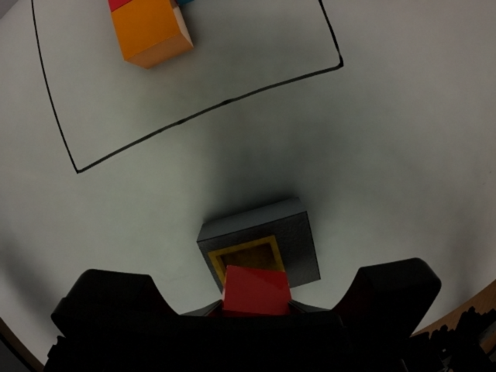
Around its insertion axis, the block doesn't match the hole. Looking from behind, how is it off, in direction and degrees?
Clockwise by 27°
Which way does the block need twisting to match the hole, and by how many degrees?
Counterclockwise, 27°
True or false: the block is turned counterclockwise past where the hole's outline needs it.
False
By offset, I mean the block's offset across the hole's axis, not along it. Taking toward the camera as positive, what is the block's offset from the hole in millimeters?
-1.9 mm
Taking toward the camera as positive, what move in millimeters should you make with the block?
1.9 mm
